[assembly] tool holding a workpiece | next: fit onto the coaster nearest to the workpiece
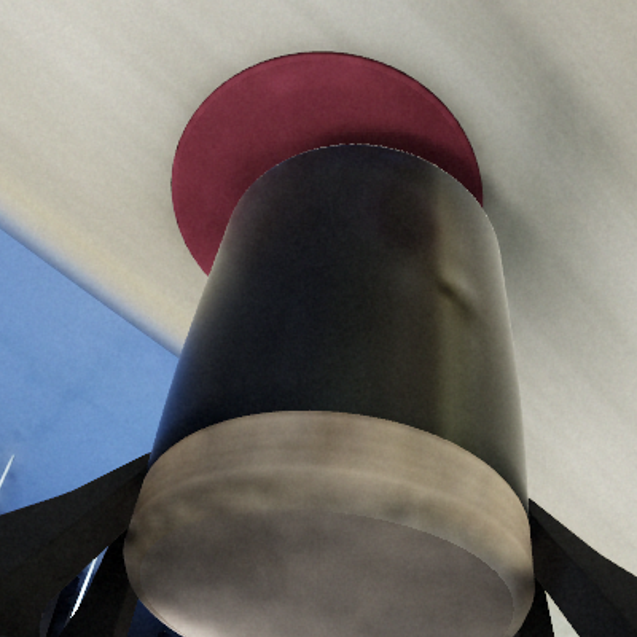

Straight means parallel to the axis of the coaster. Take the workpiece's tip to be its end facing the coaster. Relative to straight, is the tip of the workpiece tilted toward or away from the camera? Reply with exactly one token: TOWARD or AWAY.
TOWARD

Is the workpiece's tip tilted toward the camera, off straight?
Yes.

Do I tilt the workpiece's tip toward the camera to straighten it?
No.

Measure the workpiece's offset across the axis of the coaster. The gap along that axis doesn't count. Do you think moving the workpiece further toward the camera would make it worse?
No

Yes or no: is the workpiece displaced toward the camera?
No

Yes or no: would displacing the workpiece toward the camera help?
Yes

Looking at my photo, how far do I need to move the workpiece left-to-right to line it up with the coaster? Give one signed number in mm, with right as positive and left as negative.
-13.0 mm
